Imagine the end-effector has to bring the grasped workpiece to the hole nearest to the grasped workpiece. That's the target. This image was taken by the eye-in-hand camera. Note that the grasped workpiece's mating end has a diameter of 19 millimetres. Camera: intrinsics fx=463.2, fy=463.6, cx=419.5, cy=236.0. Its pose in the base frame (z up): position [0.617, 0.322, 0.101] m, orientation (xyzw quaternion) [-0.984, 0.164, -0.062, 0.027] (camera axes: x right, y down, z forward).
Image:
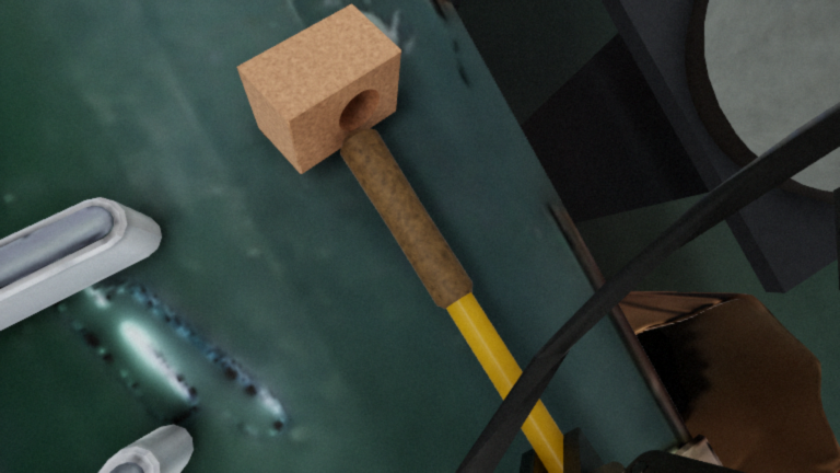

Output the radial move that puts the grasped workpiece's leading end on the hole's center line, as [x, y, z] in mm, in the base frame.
[6.0, 5.2, 9.8]

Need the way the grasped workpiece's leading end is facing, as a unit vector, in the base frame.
[-0.21, 0.96, -0.20]

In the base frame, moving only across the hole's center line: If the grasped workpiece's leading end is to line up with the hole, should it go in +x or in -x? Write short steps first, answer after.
Move right ≈ 9.5 mm, along [0.88, 0.42, 0.20]
Move away from the camera ≈ -8.3 mm, along [0.28, -0.14, -0.95]
x: 9.5 × 0.88 + -8.3 × 0.28 = 6.0 mm
So: +x

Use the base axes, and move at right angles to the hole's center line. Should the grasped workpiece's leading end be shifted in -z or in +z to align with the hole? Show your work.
Move right ≈ 9.5 mm, along [0.88, 0.42, 0.20]
Move away from the camera ≈ -8.3 mm, along [0.28, -0.14, -0.95]
z: 9.5 × 0.2 + -8.3 × -0.95 = 9.8 mm
So: +z

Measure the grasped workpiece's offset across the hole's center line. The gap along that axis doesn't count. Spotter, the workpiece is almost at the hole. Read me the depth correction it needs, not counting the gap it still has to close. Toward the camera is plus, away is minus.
+8.3 mm

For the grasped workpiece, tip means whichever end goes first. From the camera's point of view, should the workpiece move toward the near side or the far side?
Toward the near side.

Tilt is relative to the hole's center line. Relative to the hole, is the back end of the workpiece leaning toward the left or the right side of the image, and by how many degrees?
Toward the left side, 10 degrees

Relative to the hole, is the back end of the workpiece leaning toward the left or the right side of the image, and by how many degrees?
Toward the left side, 10 degrees

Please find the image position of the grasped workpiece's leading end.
(355, 138)

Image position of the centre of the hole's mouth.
(359, 110)

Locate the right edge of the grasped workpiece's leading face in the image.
(371, 127)

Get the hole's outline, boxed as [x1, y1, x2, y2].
[339, 89, 379, 130]

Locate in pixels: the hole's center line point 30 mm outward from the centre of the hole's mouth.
(407, 158)

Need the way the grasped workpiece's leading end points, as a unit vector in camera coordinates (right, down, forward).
[-0.53, -0.82, 0.20]

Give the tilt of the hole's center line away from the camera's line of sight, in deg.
61°

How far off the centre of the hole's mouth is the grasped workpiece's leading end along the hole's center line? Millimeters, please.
3.5 mm

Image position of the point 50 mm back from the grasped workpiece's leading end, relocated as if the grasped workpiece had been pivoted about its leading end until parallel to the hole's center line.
(433, 218)

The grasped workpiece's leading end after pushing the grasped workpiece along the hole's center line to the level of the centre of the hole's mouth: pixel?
(350, 133)

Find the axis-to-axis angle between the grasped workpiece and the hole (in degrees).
10°
